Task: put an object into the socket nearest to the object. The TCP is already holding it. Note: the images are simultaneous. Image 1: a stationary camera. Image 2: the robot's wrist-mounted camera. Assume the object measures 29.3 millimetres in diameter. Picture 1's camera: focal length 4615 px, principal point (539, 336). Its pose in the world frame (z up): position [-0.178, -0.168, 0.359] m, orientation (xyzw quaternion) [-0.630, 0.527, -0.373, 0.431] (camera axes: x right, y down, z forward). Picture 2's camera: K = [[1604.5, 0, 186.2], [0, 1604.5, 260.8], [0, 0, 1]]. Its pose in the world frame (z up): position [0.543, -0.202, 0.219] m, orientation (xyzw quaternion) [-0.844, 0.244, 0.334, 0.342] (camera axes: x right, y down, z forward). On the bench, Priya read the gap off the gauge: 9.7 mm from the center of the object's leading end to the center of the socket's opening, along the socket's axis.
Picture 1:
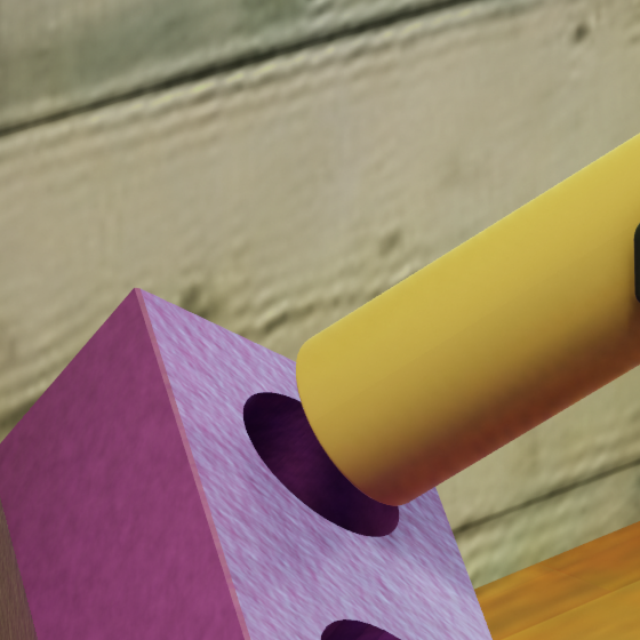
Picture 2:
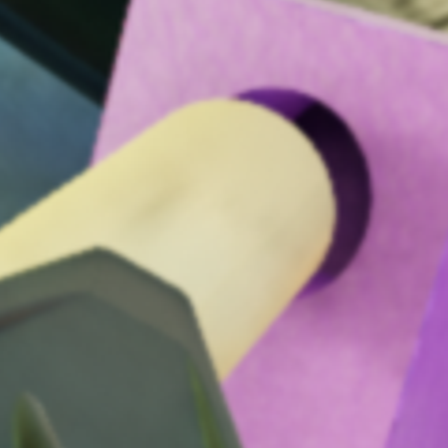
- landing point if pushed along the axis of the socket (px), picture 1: (317, 465)
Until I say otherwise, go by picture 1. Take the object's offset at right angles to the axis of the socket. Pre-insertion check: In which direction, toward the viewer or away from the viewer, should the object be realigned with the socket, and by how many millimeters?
Away from the viewer, 2 mm
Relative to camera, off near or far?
Near
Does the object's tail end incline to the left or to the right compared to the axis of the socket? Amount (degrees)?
right, 15°
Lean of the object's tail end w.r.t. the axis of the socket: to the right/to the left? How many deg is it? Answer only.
right, 15°
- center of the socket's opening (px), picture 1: (321, 463)
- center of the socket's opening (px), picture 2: (270, 195)
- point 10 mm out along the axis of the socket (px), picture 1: (361, 419)
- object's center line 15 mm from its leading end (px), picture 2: (194, 236)
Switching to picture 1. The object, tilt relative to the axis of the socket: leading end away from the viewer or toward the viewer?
away
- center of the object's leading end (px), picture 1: (355, 422)
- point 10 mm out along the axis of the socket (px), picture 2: (240, 198)
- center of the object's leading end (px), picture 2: (232, 202)
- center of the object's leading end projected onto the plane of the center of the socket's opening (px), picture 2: (261, 199)
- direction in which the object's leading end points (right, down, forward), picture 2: [0.35, -0.32, 0.88]
